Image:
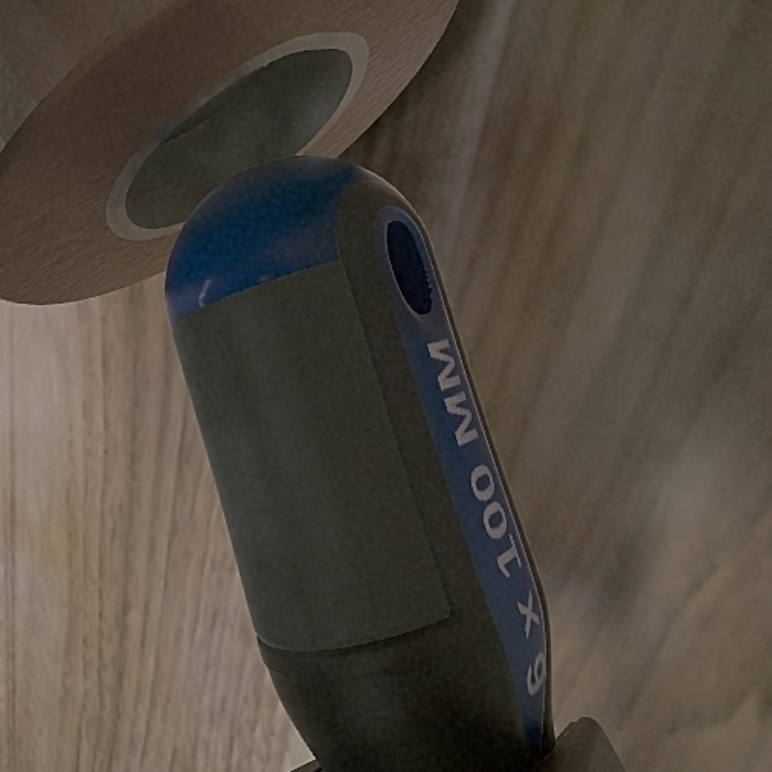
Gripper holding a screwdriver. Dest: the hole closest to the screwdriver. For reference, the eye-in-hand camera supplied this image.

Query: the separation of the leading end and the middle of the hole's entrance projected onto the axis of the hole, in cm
0.5
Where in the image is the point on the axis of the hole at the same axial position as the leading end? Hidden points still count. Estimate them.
(266, 177)
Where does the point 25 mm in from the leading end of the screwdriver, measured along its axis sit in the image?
(325, 362)
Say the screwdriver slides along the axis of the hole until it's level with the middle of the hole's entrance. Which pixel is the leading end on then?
(245, 144)
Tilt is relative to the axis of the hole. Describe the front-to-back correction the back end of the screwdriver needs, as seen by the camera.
Leaning away from the camera
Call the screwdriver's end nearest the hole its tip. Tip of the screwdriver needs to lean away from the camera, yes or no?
No
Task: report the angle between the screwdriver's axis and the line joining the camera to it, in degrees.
71
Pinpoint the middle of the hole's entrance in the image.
(244, 146)
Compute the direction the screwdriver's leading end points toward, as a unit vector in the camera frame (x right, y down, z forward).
[-0.29, -0.95, 0.11]
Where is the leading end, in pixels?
(268, 175)
